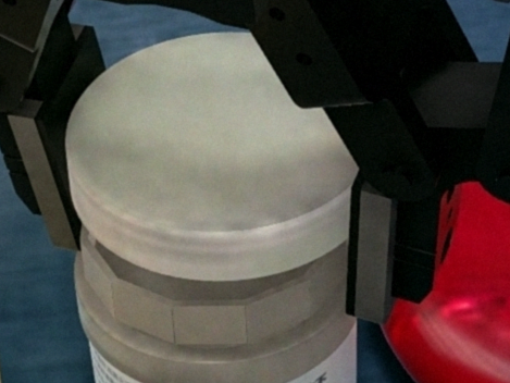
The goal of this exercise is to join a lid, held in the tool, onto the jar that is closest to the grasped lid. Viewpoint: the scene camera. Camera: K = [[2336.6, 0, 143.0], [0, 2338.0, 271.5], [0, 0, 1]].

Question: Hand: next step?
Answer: Move the lid 2 mm to the left. Then slide it straight on.
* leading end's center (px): (225, 175)
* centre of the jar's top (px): (214, 214)
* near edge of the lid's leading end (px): (233, 282)
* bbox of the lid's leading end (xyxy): [70, 79, 381, 282]
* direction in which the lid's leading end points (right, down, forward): [0.06, 0.73, 0.68]
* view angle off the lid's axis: 49°
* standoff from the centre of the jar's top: 8 mm
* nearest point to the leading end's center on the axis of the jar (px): (211, 179)
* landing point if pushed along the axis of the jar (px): (227, 210)
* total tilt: 1°
